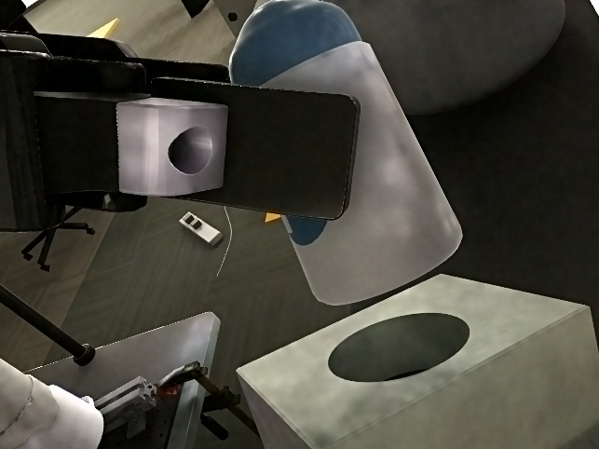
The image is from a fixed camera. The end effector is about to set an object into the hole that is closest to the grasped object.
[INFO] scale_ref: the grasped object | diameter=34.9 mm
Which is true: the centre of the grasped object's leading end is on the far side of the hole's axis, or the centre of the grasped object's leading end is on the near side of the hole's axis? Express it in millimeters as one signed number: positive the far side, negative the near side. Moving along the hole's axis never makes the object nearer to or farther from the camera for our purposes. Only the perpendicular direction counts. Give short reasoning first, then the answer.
Leading end at [390, 271], hole at [396, 344]
Gap along the axis ≈ 21.9 mm
Pushed straight in, it lands at [415, 359]
Its miss has a component of 19.1 px to the near side
Scale that way ≈ 1.81 px/mm
Offset = 19.1 / 1.81 = 10.6 mm
Answer: -10.6
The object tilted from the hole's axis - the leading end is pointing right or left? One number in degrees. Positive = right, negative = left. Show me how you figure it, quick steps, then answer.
Leading end at [390, 271]
50 mm back along its center line: [291, 55]
If it were straight, that would be at [324, 39]
The difference has a component of 35.8 px left
At about 5.0 px/mm, that's 35.8 / 5.0 = 7.2 mm
Its tail end leans asin(7.2 / 50) = 8° that way, so its leading end points right
Answer: 8
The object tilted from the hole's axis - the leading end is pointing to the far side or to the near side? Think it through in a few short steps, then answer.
If it were straight, the object would be seen about 73° from end-on
It's seen about 76° from end-on
Its tail end leans 76 - 73 = 3° to the far side, so its leading end points to the near side
Answer: near side
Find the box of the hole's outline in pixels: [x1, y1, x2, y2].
[328, 312, 469, 382]
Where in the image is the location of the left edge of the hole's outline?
[327, 362]
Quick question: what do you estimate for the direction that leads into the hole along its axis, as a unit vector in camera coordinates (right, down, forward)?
[0.30, 0.92, 0.25]
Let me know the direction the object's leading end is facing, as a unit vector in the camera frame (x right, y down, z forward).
[0.43, 0.89, 0.18]
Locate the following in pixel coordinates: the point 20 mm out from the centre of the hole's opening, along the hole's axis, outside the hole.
[375, 269]
